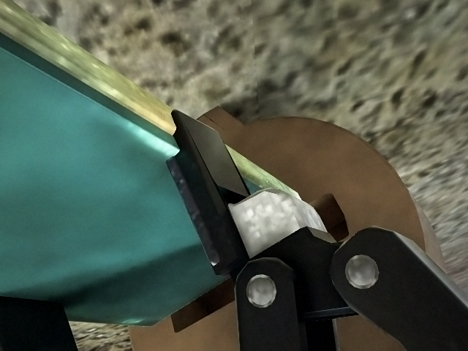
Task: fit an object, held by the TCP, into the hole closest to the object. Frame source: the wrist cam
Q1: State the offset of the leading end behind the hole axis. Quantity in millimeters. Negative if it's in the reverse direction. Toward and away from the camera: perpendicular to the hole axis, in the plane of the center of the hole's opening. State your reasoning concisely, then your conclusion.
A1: Leading end at (222, 263), hole at (250, 264)
Gap along the axis ≈ 13.5 mm
Pushed straight in, it lands at (241, 271)
Its miss has a component of 5.8 px away from the viewer
Scale that way ≈ 2.21 px/mm
Offset = 5.8 / 2.21 = 2.6 mm
So: 2.6

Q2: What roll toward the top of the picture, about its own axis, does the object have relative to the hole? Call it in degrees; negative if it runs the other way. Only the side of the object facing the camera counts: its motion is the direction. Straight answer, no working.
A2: 1

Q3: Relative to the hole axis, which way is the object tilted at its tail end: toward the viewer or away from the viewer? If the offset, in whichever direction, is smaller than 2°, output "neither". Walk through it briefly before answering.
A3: If it were straight, the object would be seen about 35° from end-on
It's seen about 35° from end-on
Its tail end leans 35 - 35 = 0°
So: neither

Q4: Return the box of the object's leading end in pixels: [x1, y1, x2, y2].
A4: [144, 193, 315, 327]

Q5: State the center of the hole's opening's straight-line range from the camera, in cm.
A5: 18.2 cm

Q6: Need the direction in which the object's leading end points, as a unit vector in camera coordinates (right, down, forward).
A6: [0.53, 0.30, 0.79]

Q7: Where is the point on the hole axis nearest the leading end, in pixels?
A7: (231, 256)
